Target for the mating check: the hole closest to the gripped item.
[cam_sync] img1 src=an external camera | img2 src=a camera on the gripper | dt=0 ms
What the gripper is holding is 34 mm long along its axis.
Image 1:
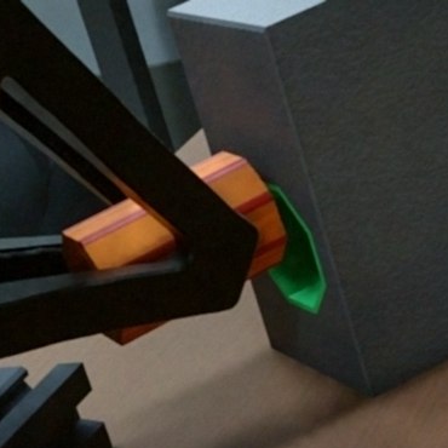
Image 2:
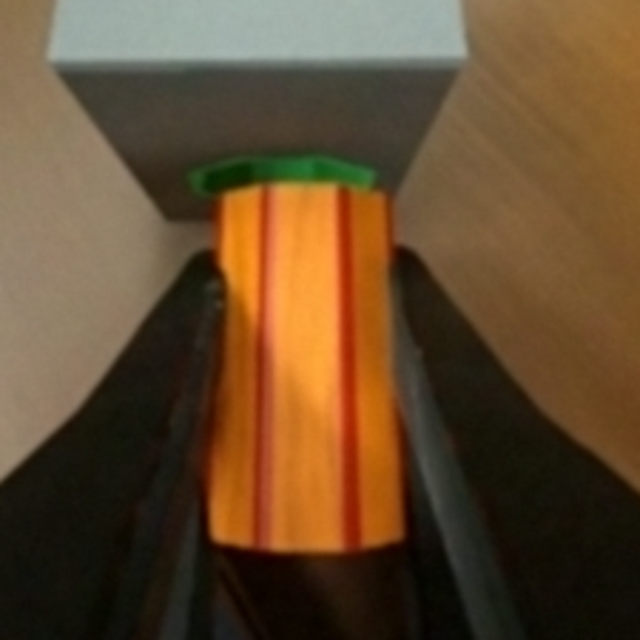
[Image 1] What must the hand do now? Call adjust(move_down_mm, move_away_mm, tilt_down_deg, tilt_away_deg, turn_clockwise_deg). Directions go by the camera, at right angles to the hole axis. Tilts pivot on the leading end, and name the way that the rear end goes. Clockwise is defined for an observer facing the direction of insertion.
adjust(8.8, 6.7, -2, -1, 0)
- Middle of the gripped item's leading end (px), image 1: (253, 206)
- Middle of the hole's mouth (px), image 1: (283, 245)
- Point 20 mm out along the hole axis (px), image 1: (191, 290)
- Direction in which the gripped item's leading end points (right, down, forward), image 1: [0.86, -0.45, 0.25]
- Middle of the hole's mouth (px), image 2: (281, 183)
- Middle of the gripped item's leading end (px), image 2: (304, 200)
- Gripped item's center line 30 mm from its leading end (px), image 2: (305, 484)
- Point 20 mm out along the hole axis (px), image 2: (281, 338)
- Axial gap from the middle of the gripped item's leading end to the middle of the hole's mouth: 4.8 mm
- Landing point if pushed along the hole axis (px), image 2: (303, 162)
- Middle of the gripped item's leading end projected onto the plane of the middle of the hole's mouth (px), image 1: (275, 196)
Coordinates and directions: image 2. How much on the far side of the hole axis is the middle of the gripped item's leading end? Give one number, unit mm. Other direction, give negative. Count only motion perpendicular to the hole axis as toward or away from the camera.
-10.7
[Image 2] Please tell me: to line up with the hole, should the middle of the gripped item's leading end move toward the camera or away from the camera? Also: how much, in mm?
Away, 10.7 mm
